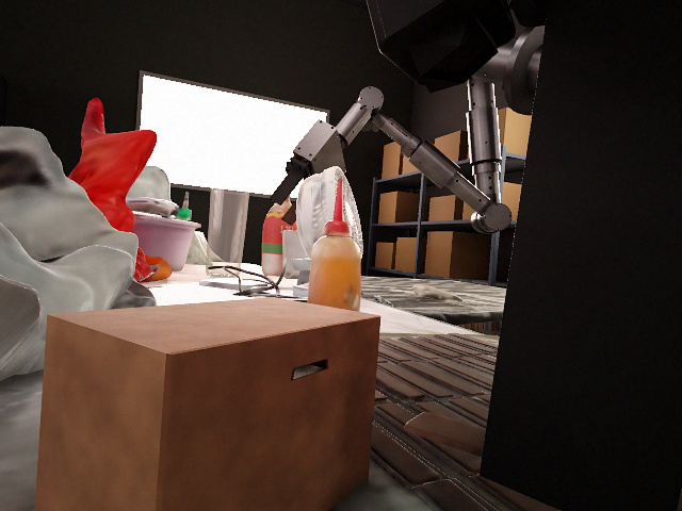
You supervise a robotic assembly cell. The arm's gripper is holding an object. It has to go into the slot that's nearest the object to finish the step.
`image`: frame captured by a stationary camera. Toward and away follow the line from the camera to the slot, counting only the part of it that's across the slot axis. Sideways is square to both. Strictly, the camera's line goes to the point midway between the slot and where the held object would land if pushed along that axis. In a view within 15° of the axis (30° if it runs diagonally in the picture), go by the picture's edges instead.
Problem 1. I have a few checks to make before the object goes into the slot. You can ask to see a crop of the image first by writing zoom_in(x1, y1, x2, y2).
zoom_in(250, 201, 560, 511)
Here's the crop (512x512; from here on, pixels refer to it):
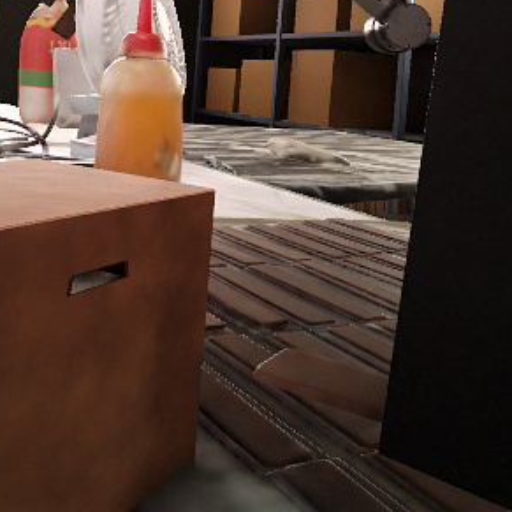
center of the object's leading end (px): (268, 359)
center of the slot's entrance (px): (100, 277)
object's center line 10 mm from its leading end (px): (341, 382)
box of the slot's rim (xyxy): [71, 263, 125, 293]
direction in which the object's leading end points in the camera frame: [-0.82, -0.08, 0.56]
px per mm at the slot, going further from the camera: 3.7
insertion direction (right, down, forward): [-0.82, -0.07, 0.56]
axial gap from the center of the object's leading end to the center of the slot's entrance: 30.3 mm
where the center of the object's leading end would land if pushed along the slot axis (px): (89, 304)
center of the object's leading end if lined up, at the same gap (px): (277, 326)
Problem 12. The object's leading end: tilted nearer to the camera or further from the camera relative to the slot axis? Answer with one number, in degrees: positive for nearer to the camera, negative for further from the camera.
0
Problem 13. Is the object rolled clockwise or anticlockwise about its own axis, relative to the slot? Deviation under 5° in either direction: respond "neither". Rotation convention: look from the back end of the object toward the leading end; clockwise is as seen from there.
neither
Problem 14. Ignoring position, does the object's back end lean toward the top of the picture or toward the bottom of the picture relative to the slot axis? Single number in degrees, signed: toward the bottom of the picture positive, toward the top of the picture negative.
0
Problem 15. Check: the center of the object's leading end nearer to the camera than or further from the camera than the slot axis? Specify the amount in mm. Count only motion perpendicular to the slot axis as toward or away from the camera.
0.7 mm nearer
